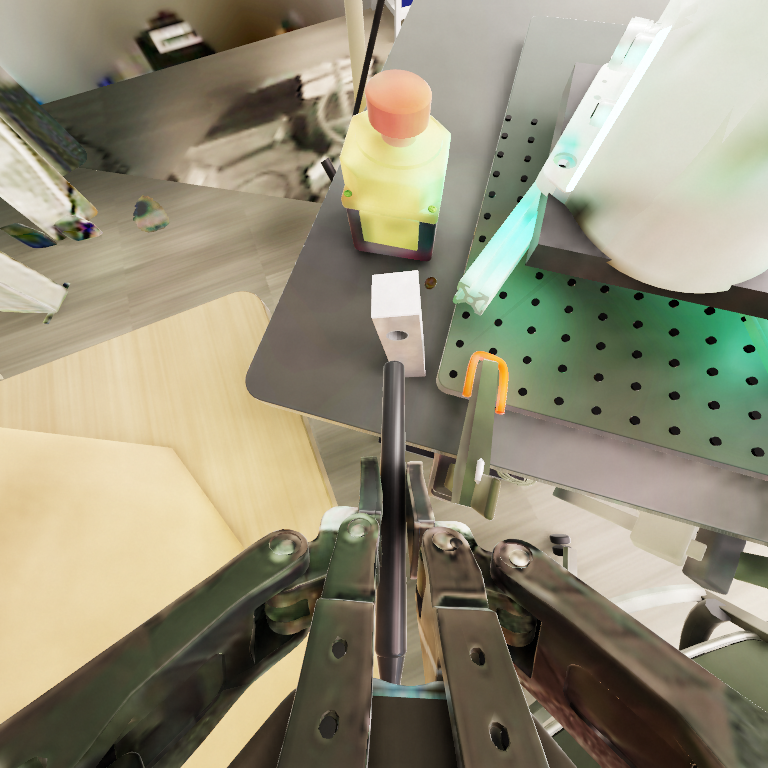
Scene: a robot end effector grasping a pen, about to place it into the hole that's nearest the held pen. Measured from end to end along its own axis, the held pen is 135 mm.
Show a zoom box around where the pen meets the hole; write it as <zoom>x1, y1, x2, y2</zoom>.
<zoom>320, 290, 480, 450</zoom>
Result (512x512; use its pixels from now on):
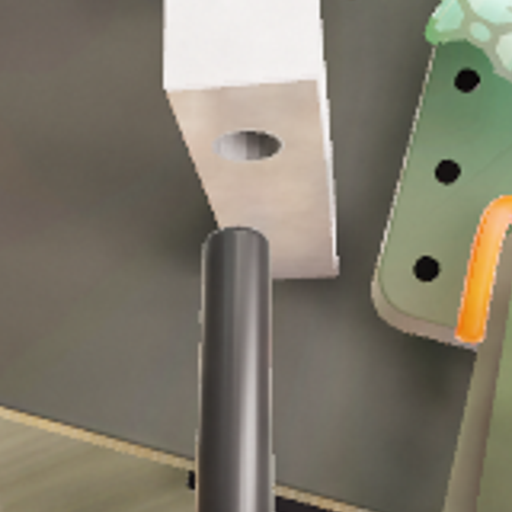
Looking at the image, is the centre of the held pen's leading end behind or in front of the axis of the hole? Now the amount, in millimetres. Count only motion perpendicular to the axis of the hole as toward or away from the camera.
In front, 3 mm
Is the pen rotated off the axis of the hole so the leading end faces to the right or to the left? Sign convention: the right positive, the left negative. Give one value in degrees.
1
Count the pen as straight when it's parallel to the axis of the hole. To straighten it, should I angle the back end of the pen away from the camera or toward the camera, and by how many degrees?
Away from the camera, 12 degrees
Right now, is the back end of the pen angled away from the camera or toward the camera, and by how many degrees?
Toward the camera, 12 degrees
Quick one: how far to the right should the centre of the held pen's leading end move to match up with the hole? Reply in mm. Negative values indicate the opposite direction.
2
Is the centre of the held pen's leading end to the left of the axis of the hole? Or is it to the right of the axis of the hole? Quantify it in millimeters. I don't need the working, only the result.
Left, 2 mm
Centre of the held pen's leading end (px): (237, 238)
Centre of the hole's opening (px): (247, 146)
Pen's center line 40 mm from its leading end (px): (235, 469)
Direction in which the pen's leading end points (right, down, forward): [0.02, -0.87, 0.49]
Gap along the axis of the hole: 18 mm
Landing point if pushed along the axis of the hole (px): (236, 139)
